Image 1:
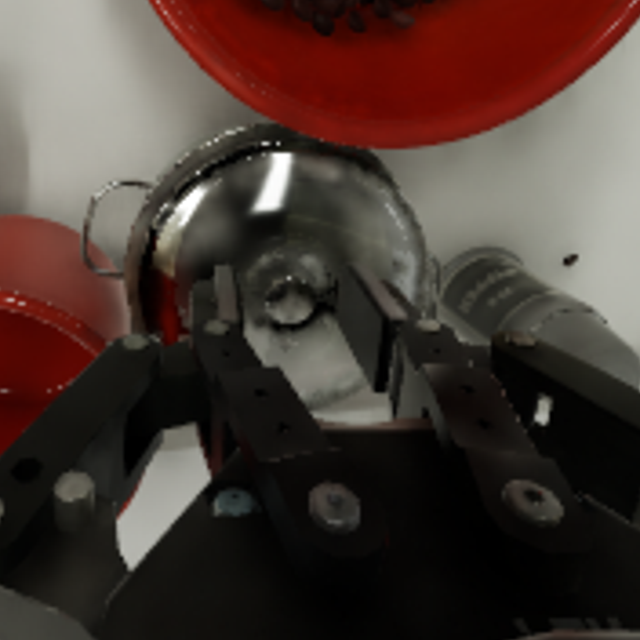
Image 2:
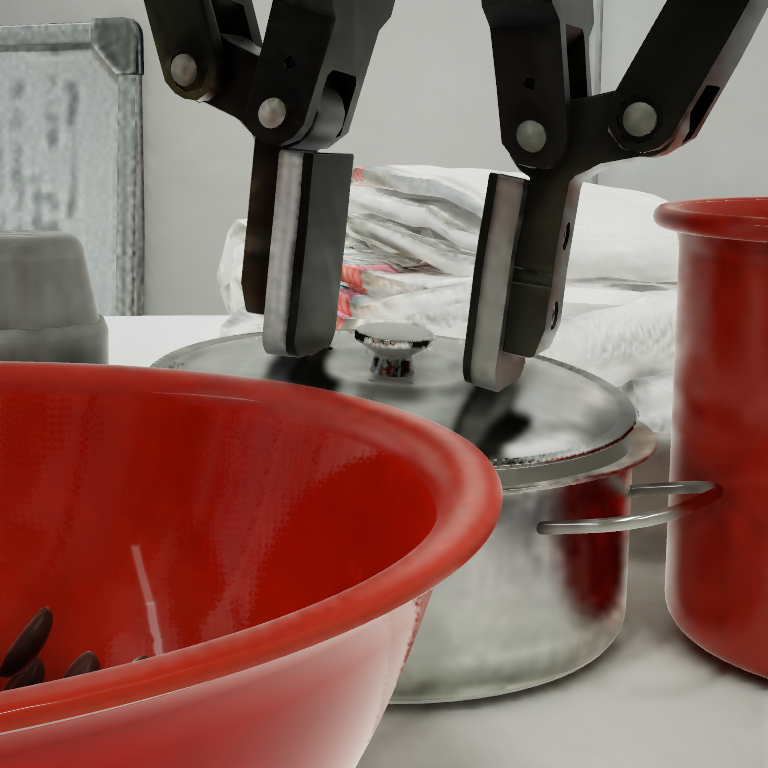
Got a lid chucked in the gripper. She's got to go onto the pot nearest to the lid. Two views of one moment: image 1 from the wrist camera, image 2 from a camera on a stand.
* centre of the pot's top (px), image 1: [274, 272]
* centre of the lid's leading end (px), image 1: [284, 286]
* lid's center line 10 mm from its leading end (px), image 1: [290, 298]
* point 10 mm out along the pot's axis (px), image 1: [282, 284]
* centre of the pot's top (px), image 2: [394, 431]
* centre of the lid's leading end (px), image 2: [390, 391]
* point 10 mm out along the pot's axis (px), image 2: [394, 379]
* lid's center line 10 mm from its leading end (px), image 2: [394, 340]
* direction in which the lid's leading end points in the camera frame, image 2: [-0.07, 0.96, 0.27]
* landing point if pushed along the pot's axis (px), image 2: [390, 428]
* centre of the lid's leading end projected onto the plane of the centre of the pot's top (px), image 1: [278, 278]
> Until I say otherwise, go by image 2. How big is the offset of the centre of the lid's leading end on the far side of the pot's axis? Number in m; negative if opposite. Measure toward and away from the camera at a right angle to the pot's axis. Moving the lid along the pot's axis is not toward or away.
0.0024
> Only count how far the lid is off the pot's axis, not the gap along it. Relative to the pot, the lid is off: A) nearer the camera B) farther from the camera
B
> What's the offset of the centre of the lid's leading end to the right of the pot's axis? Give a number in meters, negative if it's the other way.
-0.0007
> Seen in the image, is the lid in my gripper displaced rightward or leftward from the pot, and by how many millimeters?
Leftward, 0.7 mm
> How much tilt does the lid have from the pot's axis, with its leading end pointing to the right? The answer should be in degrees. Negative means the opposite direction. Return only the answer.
-4
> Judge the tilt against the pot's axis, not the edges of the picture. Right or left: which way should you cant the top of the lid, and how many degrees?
Left, 4 degrees
